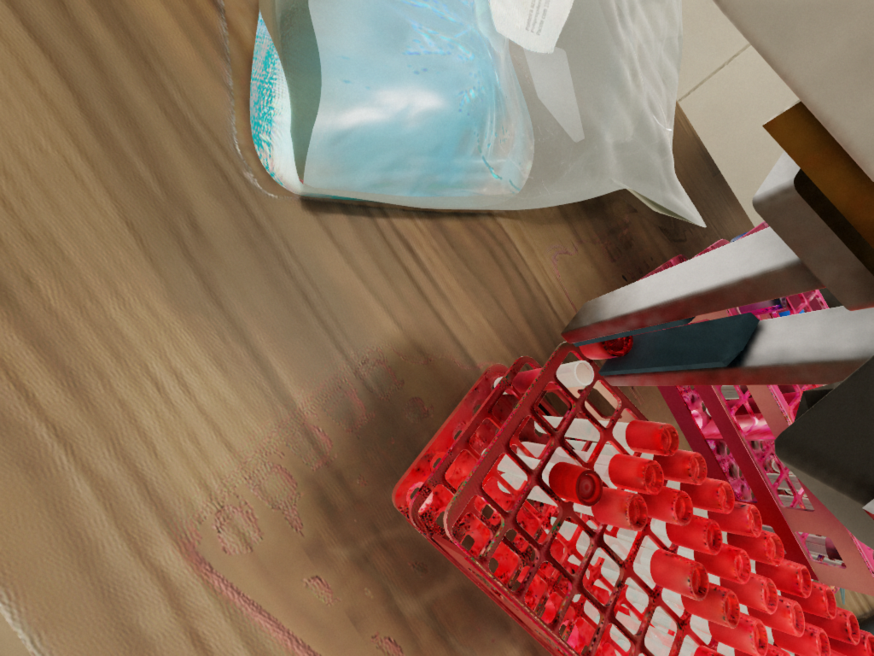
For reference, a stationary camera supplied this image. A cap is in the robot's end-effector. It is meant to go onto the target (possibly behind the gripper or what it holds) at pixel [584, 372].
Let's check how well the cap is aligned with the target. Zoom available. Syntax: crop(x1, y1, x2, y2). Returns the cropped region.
crop(530, 280, 650, 400)
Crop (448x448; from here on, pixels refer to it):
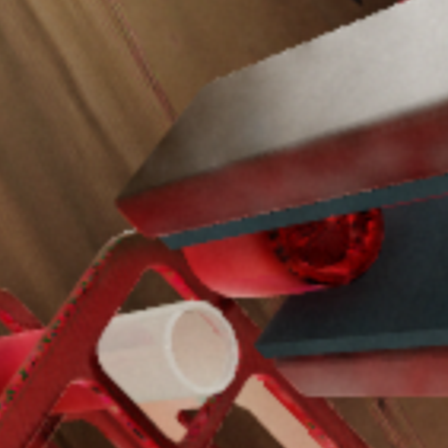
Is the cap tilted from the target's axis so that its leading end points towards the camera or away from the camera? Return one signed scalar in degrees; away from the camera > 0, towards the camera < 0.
11
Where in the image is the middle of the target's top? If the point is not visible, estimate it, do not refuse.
x=202, y=347
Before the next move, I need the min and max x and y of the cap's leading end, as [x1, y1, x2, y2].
[178, 173, 289, 297]
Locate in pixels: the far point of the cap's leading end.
x=287, y=225
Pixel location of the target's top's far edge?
x=237, y=339
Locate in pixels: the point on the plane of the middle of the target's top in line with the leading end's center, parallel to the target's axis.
x=184, y=247
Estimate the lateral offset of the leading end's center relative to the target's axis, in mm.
12.0 mm
